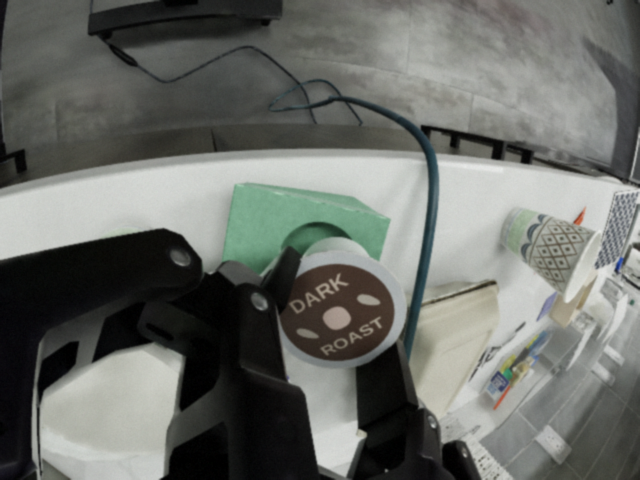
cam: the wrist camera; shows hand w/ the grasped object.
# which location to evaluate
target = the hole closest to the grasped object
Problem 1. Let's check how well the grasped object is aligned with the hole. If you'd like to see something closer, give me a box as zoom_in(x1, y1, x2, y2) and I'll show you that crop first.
zoom_in(250, 150, 450, 350)
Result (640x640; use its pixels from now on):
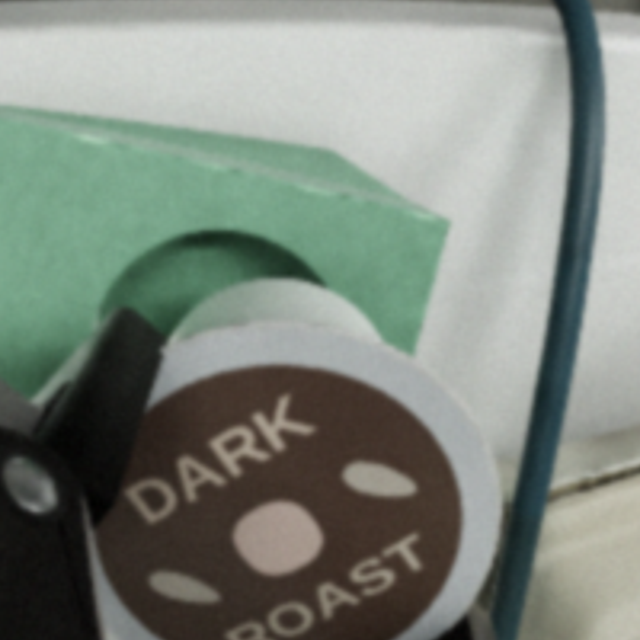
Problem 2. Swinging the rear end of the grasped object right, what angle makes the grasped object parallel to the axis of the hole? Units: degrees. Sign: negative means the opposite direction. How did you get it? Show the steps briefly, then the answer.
Leading end at (275, 389)
30 mm back along its center line: (276, 479)
If it were straight, that would be at (298, 462)
The difference has a component of 24.5 px left
At about 7.84 px/mm, that's 24.5 / 7.84 = 3.1 mm
Its rear end leans asin(3.1 / 30) = 6° that way, so its leading end points right
Answer: 6
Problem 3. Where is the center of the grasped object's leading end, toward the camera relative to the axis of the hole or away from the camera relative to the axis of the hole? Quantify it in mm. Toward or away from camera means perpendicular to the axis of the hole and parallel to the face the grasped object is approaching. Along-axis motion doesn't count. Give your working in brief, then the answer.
Leading end at (275, 389), hole at (218, 355)
Gap along the axis ≈ 9.9 mm
Pushed straight in, it lands at (270, 370)
Its miss has a component of 25.6 px away from the camera
Scale that way ≈ 5.7 px/mm
Offset = 25.6 / 5.7 = 4.5 mm
Answer: away, 4.5 mm
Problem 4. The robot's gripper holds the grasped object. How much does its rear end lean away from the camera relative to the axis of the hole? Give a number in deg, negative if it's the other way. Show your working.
If it were straight, the grasped object would be seen about 19° from end-on
It's seen about 23° from end-on
Its rear end leans 23 - 19 = 4° away from the camera, so its leading end points toward the camera
Answer: 4
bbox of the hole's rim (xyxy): [91, 230, 344, 472]
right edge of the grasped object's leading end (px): (391, 367)
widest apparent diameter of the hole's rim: 255 px
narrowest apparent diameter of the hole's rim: 241 px
